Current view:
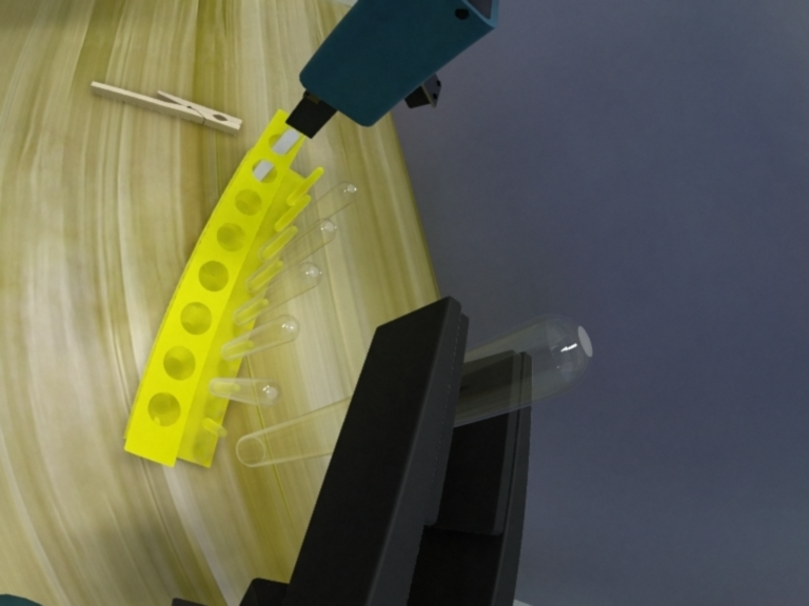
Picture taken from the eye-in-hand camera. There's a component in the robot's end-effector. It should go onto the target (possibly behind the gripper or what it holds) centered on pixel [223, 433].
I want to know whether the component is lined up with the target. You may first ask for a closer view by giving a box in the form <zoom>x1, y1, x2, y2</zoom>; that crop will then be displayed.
<zoom>190, 390, 300, 500</zoom>
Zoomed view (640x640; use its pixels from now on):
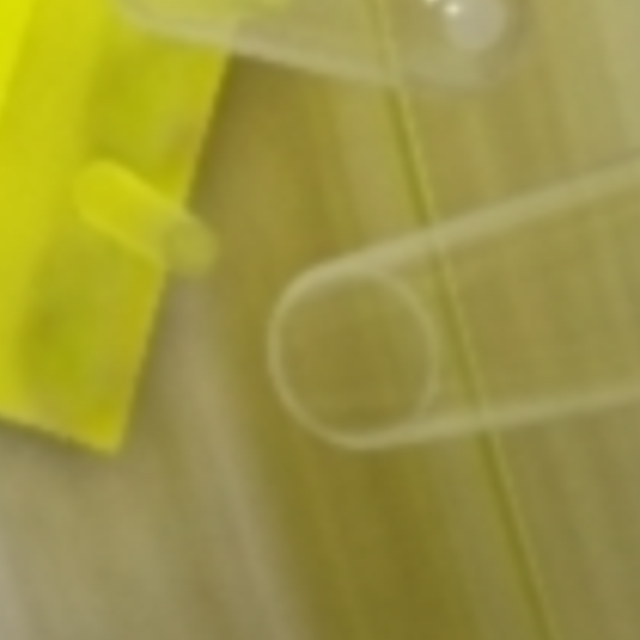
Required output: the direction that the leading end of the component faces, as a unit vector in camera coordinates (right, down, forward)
[-0.67, 0.40, 0.62]
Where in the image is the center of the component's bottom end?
[355, 354]
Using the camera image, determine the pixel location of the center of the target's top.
[195, 252]
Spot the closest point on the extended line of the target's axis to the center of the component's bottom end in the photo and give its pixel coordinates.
[407, 373]
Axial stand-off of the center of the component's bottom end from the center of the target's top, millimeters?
Unclear when looking along the axis: roughly 71 to 99 mm. A look from the side would settle it.
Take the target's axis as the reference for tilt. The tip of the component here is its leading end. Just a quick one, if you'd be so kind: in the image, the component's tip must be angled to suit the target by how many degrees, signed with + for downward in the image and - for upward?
-13.5°
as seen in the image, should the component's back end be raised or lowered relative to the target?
it should be lowered.
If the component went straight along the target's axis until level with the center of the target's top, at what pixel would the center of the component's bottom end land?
[159, 237]
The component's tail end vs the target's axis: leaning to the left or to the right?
right
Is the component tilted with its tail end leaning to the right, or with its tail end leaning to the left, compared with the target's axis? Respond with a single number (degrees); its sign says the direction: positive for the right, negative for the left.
5.5
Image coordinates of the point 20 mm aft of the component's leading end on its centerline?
[452, 330]
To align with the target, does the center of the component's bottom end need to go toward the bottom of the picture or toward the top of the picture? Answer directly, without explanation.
down
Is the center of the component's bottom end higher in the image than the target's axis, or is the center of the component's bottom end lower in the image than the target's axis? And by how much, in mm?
1.5 mm higher
